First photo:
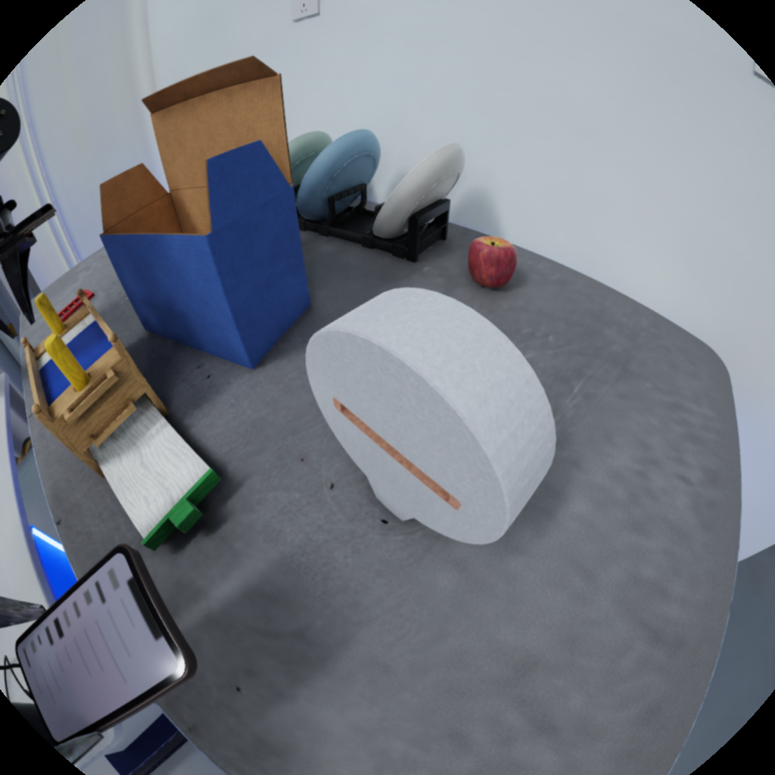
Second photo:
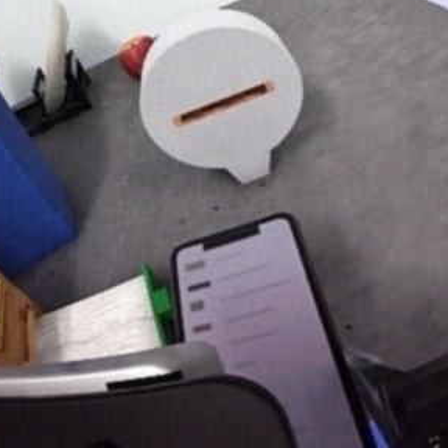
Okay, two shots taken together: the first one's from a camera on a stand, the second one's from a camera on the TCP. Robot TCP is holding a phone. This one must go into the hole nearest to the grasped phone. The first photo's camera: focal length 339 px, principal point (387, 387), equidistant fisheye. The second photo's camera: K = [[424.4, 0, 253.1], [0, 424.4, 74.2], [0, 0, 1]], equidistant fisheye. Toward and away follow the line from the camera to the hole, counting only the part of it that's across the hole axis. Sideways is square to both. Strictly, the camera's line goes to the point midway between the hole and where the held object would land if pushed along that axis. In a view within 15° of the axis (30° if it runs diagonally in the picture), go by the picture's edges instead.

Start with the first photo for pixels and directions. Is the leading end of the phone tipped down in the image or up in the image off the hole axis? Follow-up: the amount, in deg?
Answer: 0 deg
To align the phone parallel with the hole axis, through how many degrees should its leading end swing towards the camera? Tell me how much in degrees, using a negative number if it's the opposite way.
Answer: -5
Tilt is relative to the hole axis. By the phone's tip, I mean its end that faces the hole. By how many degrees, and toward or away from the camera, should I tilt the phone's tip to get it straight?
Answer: 5 degrees, away from the camera.
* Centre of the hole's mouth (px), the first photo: (390, 450)
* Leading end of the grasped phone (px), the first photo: (159, 600)
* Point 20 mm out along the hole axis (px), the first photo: (363, 474)
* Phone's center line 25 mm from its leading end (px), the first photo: (131, 622)
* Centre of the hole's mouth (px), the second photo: (223, 104)
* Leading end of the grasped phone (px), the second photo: (231, 230)
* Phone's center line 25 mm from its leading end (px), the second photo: (238, 265)
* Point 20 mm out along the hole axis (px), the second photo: (226, 116)
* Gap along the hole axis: 0.1449 m
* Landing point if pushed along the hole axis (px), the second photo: (205, 106)
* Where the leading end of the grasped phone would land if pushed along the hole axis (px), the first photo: (371, 430)
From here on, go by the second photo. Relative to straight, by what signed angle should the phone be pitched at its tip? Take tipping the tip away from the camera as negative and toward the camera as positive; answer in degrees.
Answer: -5°
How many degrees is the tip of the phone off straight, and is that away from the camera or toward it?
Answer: 5°, toward the camera
